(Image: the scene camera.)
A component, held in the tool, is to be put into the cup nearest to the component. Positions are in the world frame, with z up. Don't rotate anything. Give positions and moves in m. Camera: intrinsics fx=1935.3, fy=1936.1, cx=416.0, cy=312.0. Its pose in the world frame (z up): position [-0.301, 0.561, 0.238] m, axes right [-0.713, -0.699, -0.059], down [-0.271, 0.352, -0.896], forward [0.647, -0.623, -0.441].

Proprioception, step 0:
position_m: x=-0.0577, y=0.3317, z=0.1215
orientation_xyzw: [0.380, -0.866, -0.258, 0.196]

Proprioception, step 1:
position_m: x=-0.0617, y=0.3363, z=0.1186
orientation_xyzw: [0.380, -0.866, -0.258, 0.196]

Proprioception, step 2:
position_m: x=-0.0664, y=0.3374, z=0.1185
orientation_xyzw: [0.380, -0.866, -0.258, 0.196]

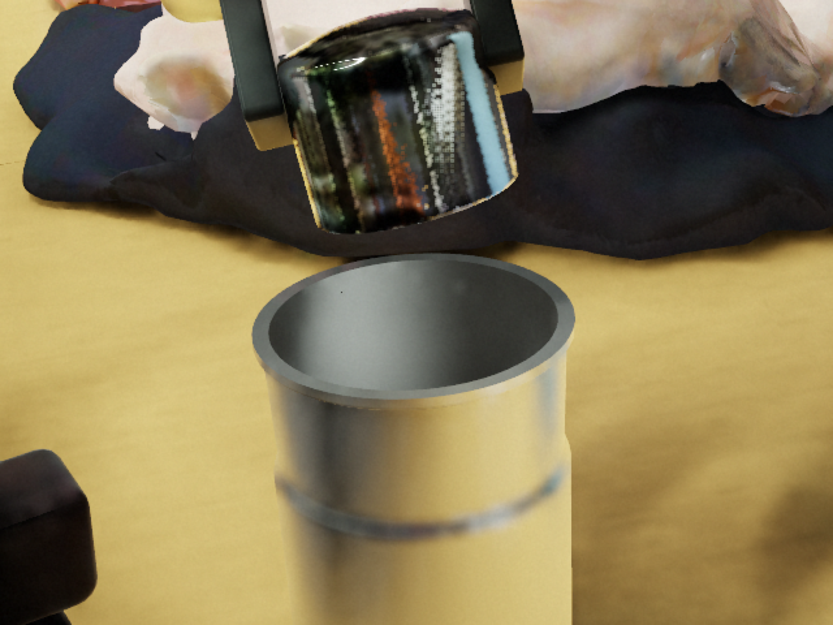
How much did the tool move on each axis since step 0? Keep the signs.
x=-0.0087, y=0.0057, z=-0.0030
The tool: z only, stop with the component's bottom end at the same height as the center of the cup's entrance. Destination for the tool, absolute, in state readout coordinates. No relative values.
x=-0.0664, y=0.3374, z=0.0992
